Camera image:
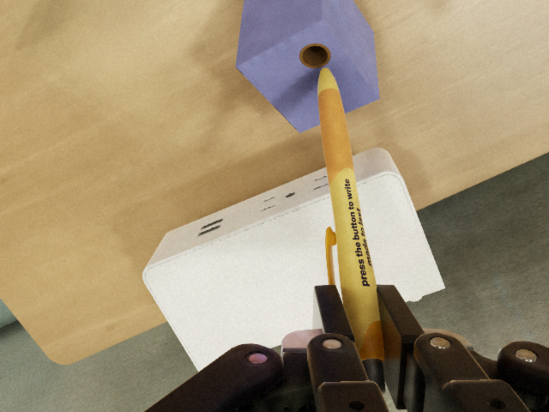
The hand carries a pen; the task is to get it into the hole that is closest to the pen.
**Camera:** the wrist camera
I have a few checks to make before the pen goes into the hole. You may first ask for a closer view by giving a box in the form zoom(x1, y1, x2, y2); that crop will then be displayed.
zoom(280, 30, 390, 140)
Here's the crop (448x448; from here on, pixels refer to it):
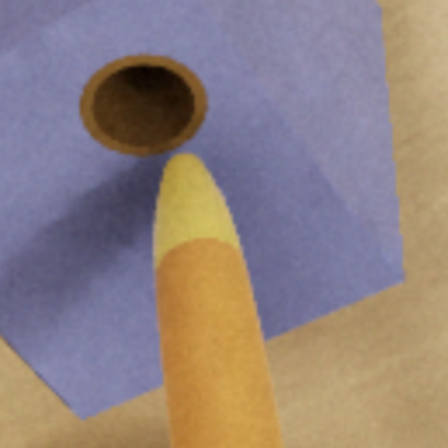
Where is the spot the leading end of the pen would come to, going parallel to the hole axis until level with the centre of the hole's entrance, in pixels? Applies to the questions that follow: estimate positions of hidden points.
[183, 146]
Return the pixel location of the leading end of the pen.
[183, 166]
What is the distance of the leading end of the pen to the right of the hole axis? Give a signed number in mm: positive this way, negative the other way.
+4
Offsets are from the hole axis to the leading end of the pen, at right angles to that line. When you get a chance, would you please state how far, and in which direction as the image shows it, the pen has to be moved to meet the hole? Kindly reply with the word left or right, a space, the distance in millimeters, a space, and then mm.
left 4 mm
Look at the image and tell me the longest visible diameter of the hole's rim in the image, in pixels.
103
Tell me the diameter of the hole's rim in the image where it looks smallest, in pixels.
82
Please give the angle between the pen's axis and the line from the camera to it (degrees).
41
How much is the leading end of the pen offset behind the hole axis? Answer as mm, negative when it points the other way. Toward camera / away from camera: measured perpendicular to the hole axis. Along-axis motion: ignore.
+6
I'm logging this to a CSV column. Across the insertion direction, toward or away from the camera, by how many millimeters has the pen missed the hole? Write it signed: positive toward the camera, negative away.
-6
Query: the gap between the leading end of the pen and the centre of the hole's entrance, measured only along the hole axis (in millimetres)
3
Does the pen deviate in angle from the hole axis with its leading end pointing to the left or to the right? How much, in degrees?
5° left
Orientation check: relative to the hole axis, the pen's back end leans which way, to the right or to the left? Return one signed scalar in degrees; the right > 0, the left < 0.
+5
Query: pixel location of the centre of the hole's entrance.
[143, 106]
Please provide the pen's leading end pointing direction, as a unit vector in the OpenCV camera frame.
[-0.05, -0.82, 0.57]
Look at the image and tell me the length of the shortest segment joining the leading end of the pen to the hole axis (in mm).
7
